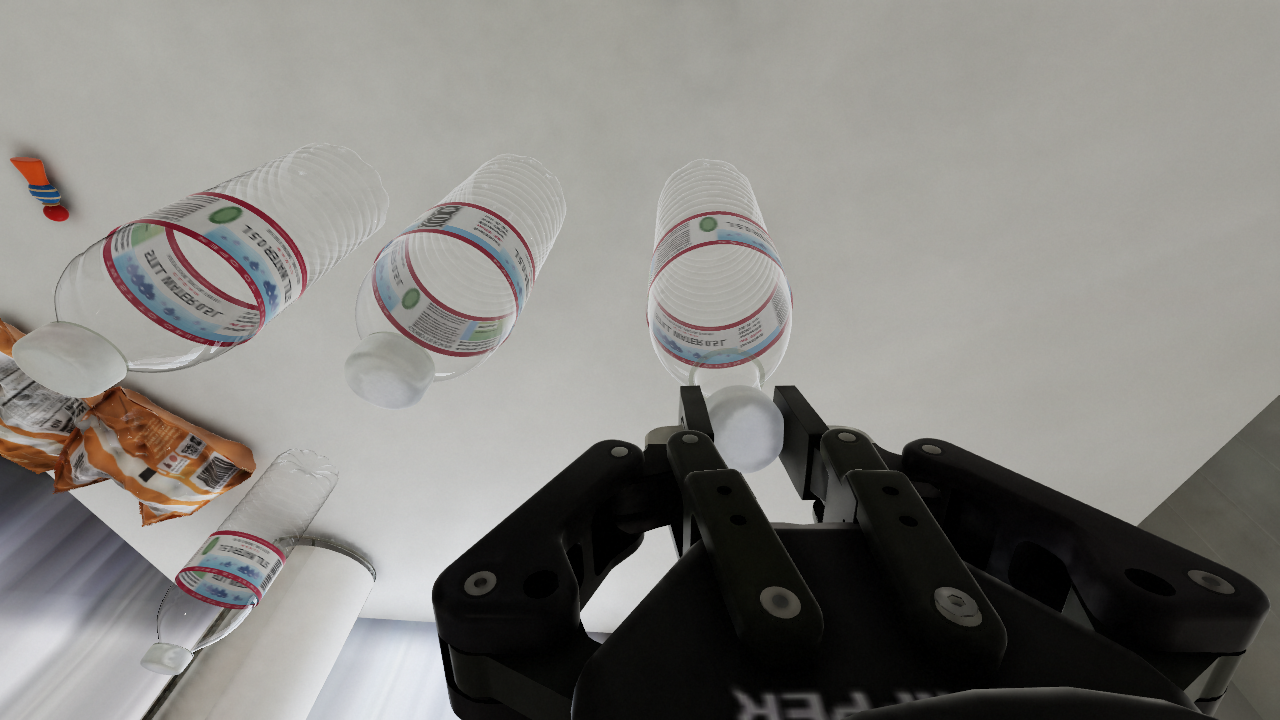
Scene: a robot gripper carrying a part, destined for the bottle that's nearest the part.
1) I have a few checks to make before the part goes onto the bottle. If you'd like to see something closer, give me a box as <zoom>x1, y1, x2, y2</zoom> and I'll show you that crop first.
<zoom>670, 310, 830, 470</zoom>
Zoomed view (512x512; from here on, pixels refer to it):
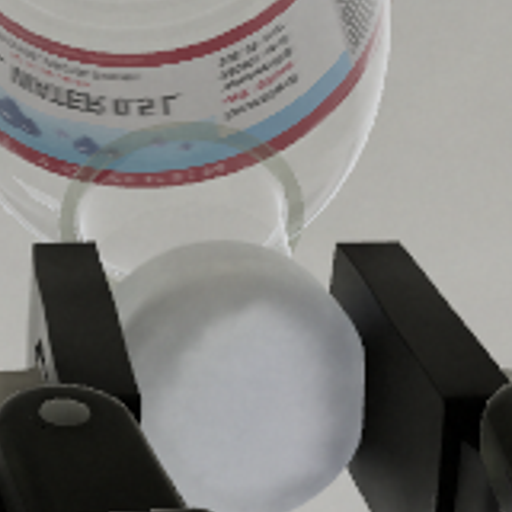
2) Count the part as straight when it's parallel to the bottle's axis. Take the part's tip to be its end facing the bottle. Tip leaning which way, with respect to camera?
Away from the camera.
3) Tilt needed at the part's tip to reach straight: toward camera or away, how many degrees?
Toward, 27.1°
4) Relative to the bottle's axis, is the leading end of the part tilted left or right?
Left
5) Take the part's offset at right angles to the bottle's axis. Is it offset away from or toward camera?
Away
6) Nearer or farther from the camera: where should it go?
nearer
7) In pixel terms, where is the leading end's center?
(215, 366)
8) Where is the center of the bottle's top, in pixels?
(189, 281)
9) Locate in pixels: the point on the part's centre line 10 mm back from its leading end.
(234, 396)
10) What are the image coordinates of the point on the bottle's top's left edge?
(86, 294)
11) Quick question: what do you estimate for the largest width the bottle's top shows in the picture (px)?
209 px
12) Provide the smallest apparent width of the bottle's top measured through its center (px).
152 px
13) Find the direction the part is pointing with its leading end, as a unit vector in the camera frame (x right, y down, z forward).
[0.01, -0.17, 0.99]
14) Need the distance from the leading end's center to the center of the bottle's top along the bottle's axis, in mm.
7.4 mm
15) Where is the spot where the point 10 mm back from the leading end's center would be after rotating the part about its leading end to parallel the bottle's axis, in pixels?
(226, 436)
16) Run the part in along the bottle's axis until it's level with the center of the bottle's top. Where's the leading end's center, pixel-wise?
(208, 318)
